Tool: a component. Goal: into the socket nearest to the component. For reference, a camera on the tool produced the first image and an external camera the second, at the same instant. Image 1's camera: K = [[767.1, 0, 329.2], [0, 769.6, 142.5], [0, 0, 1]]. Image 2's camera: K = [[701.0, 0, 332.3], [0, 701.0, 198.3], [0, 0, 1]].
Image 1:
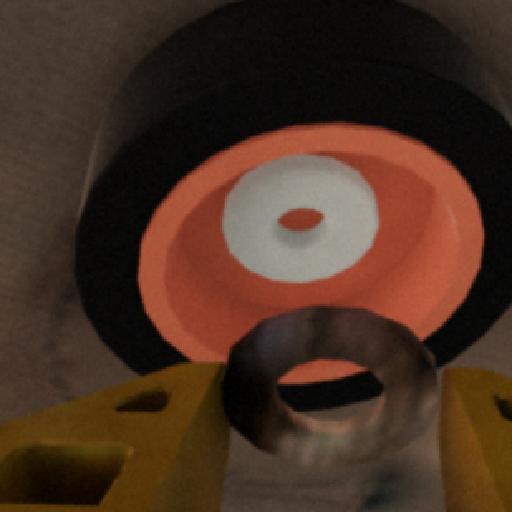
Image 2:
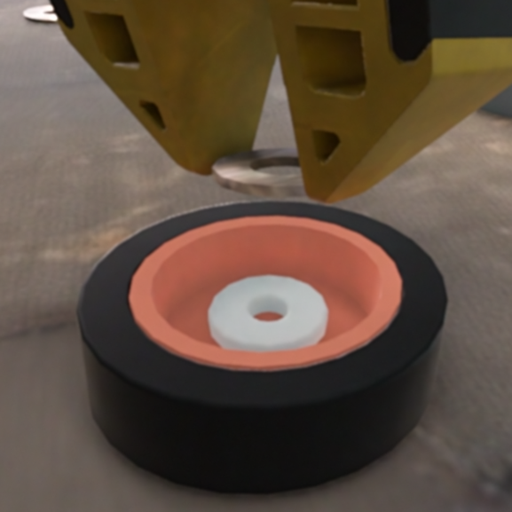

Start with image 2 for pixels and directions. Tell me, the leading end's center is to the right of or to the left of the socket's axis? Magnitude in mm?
2.5 mm right
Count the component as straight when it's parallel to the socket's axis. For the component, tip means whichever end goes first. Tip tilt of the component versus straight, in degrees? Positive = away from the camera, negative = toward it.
-10°
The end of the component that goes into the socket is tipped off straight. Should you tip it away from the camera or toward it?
away
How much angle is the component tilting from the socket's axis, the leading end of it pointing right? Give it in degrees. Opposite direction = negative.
2
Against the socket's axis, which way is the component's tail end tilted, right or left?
Left
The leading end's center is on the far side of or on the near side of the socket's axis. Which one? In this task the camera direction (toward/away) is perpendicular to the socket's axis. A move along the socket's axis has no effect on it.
Far side
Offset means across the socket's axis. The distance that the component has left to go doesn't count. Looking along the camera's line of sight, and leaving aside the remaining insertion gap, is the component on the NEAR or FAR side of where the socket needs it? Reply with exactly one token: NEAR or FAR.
FAR
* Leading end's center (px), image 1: [330, 384]
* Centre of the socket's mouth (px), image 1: [312, 273]
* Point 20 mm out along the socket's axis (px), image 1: [326, 392]
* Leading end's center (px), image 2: [284, 175]
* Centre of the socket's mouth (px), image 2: [268, 278]
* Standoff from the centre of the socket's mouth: 21.4 mm
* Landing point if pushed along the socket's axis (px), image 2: [281, 271]
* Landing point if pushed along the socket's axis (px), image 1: [313, 256]
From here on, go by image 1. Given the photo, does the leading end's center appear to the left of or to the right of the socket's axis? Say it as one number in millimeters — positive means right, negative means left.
0.5
